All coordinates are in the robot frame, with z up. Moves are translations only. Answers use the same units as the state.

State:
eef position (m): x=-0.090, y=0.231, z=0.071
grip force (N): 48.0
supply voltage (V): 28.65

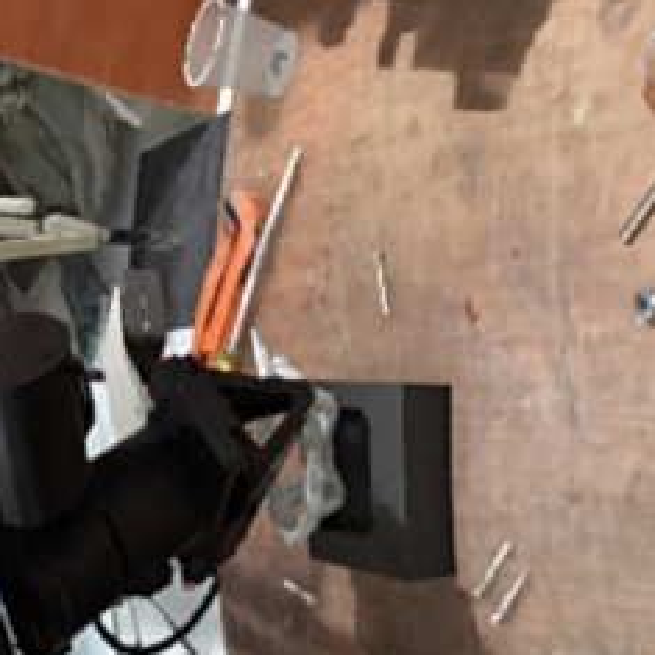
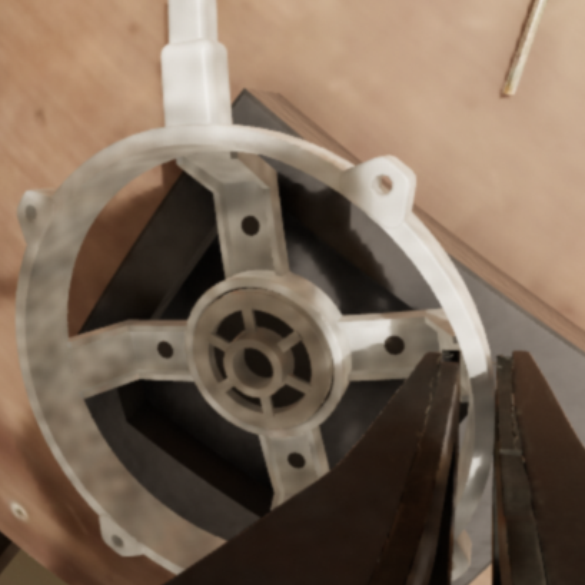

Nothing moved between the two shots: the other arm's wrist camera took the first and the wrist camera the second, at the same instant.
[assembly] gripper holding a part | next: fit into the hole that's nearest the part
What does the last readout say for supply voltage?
28.65 V
